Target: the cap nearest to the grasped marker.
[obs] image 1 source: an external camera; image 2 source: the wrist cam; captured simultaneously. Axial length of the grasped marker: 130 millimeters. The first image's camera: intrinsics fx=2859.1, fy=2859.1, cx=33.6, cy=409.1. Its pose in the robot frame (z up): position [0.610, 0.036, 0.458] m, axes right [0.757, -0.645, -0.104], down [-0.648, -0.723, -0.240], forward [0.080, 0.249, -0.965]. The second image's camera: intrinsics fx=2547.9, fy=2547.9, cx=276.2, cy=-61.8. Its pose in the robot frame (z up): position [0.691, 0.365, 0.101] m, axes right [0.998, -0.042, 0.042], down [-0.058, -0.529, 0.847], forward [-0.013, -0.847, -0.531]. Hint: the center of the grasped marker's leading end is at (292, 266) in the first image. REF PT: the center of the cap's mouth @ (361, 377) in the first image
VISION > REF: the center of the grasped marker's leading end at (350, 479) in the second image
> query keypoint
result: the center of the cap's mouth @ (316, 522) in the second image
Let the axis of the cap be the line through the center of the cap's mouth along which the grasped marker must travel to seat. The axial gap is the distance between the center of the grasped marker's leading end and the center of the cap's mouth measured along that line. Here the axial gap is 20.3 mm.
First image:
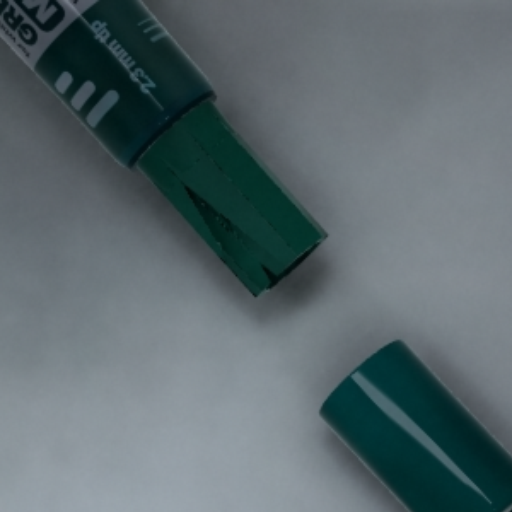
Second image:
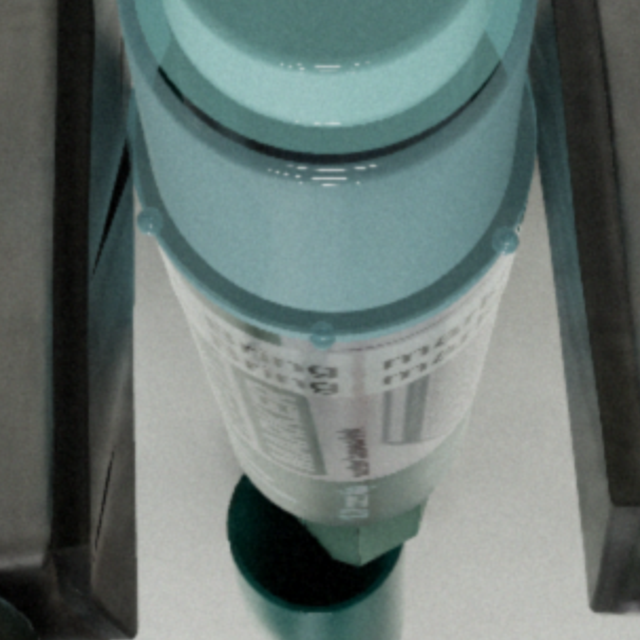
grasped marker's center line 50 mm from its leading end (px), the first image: (86, 35)
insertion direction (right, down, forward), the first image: [0.65, 0.72, -0.25]
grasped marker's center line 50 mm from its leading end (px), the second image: (343, 346)
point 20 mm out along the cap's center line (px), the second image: (310, 451)
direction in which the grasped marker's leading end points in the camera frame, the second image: [0.04, 0.39, 0.92]
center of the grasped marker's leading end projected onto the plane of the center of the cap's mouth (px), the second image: (353, 550)
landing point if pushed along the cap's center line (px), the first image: (378, 358)
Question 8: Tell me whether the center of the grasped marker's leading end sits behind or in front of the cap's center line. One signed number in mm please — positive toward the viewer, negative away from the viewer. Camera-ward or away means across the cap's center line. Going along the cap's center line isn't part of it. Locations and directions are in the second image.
3.1
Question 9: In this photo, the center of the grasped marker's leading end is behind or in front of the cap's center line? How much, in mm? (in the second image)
in front, 3.1 mm
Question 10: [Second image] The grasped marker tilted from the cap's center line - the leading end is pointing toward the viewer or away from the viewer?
away
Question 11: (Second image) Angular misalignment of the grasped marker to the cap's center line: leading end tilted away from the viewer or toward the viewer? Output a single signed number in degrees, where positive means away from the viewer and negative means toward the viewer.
9
